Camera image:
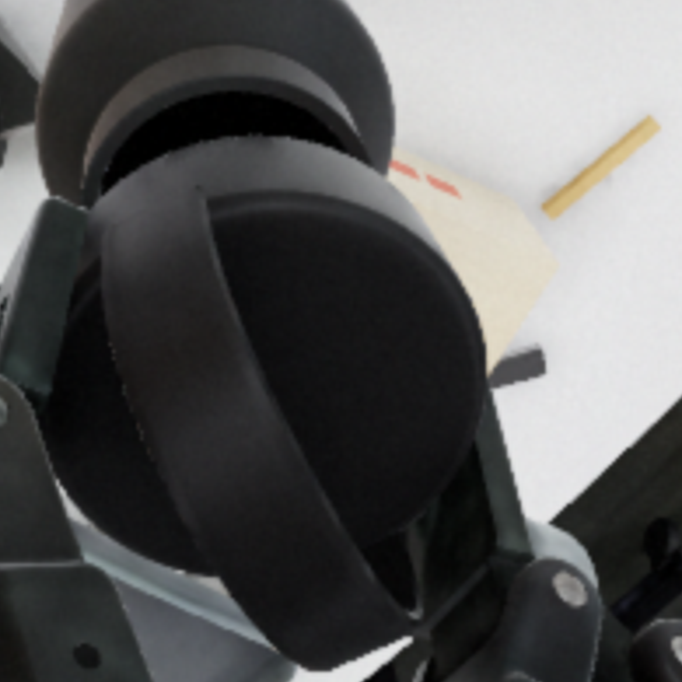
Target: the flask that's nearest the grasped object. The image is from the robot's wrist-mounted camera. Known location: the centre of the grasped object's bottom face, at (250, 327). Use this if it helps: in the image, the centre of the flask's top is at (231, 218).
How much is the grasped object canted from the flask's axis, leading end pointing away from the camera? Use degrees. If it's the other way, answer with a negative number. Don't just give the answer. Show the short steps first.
Leading end at (250, 327)
50 mm back along its center line: (293, 548)
If it were straight, that would be at (292, 568)
The difference has a component of 19.4 px nearer to the camera
At about 6.38 px/mm, that's 19.4 / 6.38 = 3.0 mm
Its rear end leans asin(3.0 / 50) = 3° that way, so its leading end points further from the camera
Answer: 3
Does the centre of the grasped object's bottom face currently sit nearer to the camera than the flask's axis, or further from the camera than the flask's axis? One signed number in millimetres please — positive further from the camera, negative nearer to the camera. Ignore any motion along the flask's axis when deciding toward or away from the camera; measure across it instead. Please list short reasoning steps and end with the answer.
Leading end at (250, 327), flask at (231, 218)
Gap along the axis ≈ 31.0 mm
Pushed straight on, it lands at (233, 231)
Its miss has a component of 13.5 px further from the camera
Scale that way ≈ 5.17 px/mm
Offset = 13.5 / 5.17 = 2.6 mm
Answer: 2.6
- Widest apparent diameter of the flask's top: 301 px
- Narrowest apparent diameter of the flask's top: 267 px
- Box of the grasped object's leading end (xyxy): [46, 133, 447, 490]
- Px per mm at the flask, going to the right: 5.8
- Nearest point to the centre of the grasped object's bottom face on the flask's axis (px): (247, 313)
